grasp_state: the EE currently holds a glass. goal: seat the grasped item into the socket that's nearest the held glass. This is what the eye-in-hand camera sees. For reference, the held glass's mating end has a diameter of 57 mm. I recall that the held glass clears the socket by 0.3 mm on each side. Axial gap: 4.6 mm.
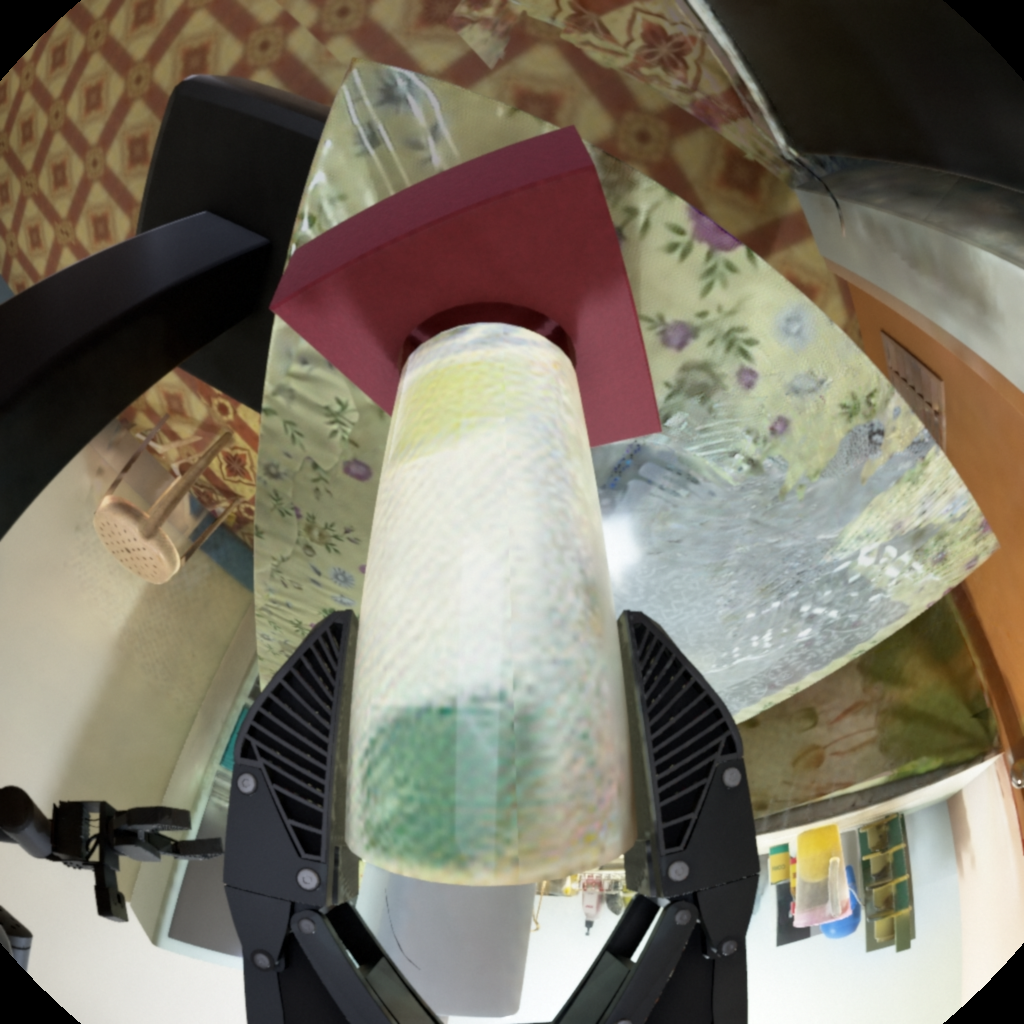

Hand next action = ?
Shift the glass 1.0 mm closer to the camera. Then guide it straight in.
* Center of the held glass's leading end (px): [488, 381]
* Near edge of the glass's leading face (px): [486, 320]
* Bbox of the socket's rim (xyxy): [398, 301, 576, 419]
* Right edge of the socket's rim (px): [576, 367]
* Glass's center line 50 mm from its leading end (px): [487, 527]
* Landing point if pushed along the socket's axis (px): [488, 371]
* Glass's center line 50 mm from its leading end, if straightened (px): [494, 528]
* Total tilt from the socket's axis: 2 degrees
